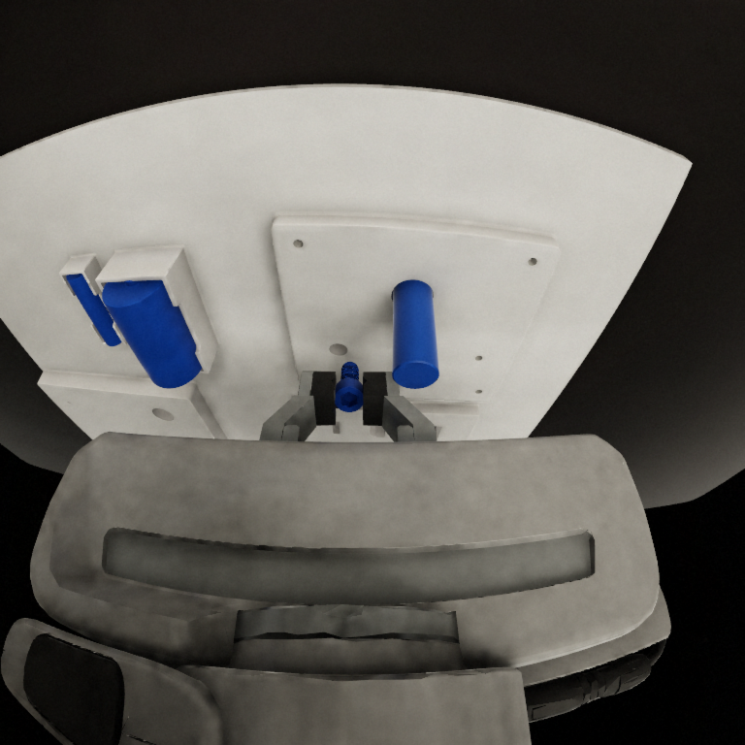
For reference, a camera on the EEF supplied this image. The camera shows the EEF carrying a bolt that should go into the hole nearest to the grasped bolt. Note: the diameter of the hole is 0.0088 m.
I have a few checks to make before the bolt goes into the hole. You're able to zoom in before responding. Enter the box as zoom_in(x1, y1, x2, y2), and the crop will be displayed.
zoom_in(290, 310, 420, 440)
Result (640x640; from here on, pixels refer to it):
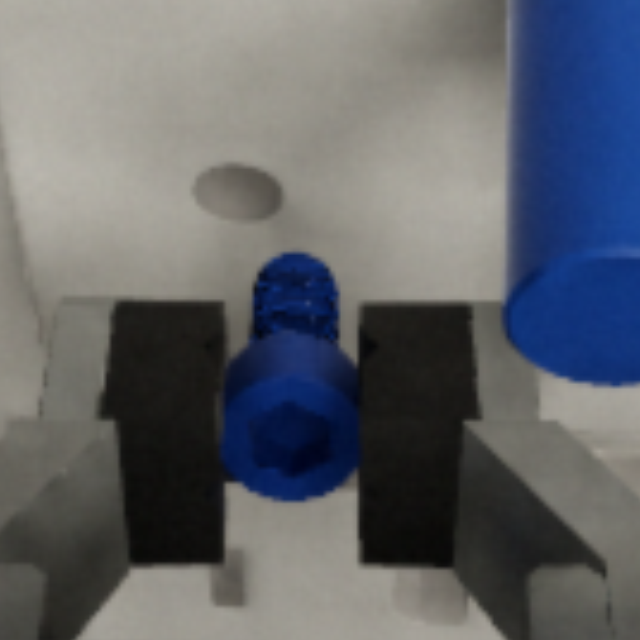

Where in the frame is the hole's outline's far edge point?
(235, 223)

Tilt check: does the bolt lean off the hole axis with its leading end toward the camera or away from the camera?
Away

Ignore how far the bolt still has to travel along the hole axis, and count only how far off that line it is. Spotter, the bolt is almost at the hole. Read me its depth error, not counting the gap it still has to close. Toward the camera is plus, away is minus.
-3.8 mm

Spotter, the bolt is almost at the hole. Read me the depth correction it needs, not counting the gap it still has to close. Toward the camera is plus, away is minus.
+3.8 mm

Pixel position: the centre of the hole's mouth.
(238, 195)

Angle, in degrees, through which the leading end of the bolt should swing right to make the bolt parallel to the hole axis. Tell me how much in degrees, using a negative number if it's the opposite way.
1

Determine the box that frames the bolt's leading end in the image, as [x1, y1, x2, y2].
[253, 252, 338, 327]

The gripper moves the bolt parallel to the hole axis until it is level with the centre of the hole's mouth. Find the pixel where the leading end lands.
(302, 227)

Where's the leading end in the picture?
(295, 290)
